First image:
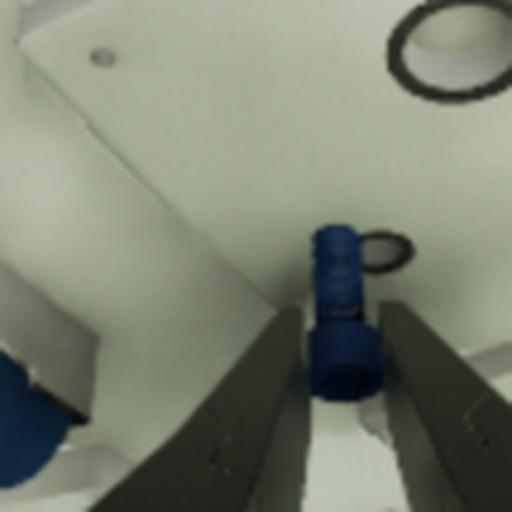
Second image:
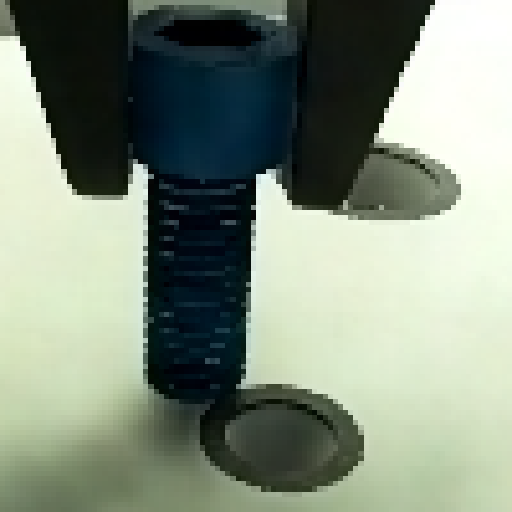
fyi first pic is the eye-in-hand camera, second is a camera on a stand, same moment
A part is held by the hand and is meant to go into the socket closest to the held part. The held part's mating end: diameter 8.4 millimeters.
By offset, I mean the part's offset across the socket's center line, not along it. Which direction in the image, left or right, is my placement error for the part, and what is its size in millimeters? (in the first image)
Left, 7 mm

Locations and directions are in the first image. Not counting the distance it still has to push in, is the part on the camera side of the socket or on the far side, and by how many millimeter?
On the camera side, 6 mm.

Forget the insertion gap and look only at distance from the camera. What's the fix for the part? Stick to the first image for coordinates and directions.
Move it away from the camera.
